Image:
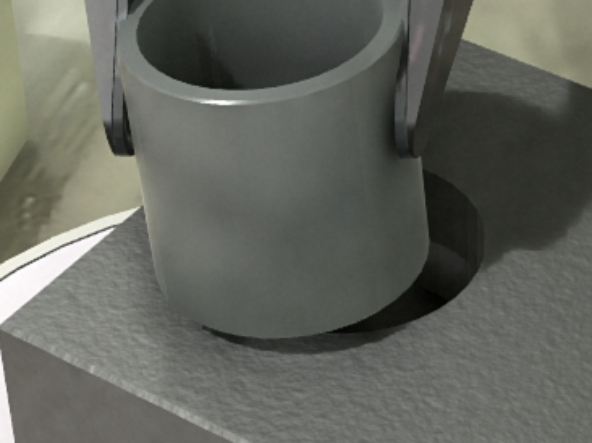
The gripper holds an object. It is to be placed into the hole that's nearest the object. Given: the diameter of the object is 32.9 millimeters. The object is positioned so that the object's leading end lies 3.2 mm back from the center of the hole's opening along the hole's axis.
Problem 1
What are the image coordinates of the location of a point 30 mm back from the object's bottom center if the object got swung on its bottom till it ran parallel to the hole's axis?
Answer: (278, 50)
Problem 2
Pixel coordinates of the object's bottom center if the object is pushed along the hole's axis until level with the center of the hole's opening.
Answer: (293, 274)
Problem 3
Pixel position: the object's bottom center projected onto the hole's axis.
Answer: (346, 221)
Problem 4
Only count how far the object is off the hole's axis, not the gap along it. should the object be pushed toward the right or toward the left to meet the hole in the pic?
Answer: toward the right
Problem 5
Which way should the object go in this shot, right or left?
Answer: It should go right.
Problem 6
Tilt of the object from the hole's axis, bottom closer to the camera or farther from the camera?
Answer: closer
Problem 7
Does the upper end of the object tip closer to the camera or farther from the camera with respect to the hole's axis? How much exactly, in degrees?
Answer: farther, 3 deg
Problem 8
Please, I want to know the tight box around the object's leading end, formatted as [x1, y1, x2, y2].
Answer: [156, 174, 428, 339]
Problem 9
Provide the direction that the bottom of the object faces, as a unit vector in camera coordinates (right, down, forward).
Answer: [0.12, 0.79, 0.60]
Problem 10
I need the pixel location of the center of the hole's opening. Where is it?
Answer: (347, 242)
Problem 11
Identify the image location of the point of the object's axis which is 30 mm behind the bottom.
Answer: (262, 42)
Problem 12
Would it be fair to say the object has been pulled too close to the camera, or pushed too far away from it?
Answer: pulled
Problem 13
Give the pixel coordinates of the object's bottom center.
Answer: (292, 253)
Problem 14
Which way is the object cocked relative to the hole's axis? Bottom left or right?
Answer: right
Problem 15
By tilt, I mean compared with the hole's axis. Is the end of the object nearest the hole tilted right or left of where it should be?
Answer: right
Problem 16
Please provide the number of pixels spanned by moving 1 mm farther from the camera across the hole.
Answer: 5.2
